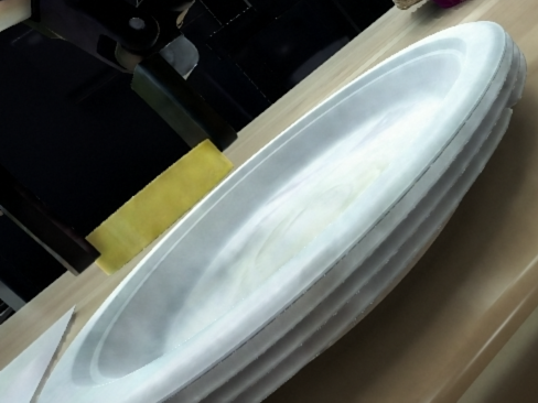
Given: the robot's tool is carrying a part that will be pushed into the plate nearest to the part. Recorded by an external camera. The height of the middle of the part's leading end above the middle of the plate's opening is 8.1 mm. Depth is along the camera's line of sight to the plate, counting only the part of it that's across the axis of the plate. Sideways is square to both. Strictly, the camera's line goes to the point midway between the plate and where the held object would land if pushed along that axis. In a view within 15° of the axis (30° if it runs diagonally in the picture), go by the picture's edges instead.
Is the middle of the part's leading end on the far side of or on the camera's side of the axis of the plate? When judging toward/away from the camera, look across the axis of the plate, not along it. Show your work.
Leading end at x=176, y=217, plate at x=285, y=172
Gap along the axis ≈ 8.1 mm
Pushed straight in, it lands at x=194, y=235
Its miss has a component of 14.8 px away from the camera
Scale that way ≈ 0.59 px/mm
Offset = 14.8 / 0.59 = 25.1 mm
Answer: far side

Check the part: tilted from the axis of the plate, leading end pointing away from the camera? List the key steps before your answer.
If it were straight, the part would be seen about 83° from end-on
It's seen about 88° from end-on
Its back end leans 88 - 83 = 5° away from the camera, so its leading end points towards the camera
Answer: no

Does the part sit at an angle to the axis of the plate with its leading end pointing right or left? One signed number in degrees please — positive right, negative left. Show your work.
Leading end at x=176, y=217
10 mm back along its center line: x=153, y=194
If it were straight, that would be at x=153, y=194
The difference has a component of 0.5 px left
At about 3.62 px/mm, that's 0.5 / 3.62 = 0.1 mm
Its back end leans asin(0.1 / 10) = 1° that way, so its leading end points right
Answer: 1

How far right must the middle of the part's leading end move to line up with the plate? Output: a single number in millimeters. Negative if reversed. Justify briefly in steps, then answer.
Leading end at x=176, y=217, plate at x=285, y=172
Gap along the axis ≈ 8.1 mm
Pushed straight in, it lands at x=194, y=235
Its miss has a component of 109.4 px left
Scale that way ≈ 3.5 px/mm
Offset = 109.4 / 3.5 = 31.3 mm
Answer: 31.3

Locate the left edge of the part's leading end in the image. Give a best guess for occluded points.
x=110, y=274

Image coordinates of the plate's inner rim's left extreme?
x=81, y=358
